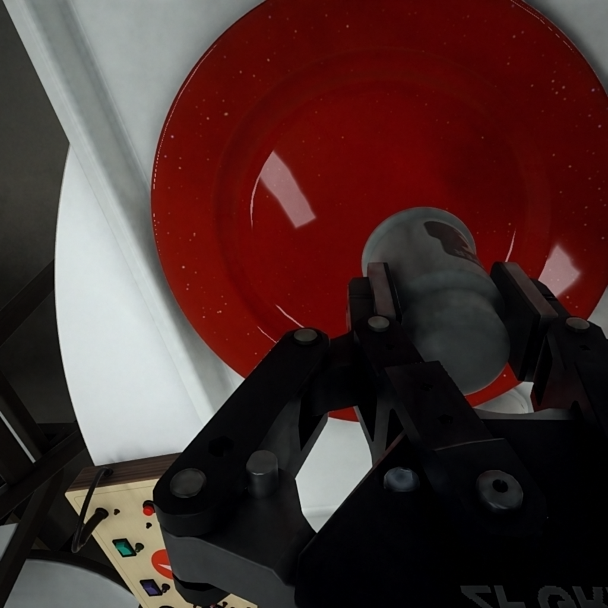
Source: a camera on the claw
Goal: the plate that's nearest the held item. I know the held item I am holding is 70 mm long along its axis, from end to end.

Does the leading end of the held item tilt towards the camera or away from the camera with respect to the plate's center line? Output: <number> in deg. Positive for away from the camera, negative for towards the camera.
-3
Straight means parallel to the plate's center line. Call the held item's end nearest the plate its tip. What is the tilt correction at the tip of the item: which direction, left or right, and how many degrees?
Right, 7°
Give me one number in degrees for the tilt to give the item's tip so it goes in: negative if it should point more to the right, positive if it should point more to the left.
-7°
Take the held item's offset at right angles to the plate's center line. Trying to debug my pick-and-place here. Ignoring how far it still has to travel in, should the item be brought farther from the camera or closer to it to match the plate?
Farther
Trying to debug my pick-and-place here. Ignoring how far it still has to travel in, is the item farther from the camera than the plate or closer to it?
Closer
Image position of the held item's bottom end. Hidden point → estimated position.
(417, 260)
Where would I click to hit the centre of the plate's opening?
(372, 235)
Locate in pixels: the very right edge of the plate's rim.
(545, 233)
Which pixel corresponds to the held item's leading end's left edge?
(361, 262)
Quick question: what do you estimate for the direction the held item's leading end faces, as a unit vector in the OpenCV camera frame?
[0.03, -0.48, 0.88]
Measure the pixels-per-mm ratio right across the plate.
1.7
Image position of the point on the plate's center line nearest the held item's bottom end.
(364, 301)
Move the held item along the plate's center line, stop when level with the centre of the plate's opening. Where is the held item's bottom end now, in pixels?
(410, 202)
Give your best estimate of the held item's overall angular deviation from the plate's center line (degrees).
8 deg
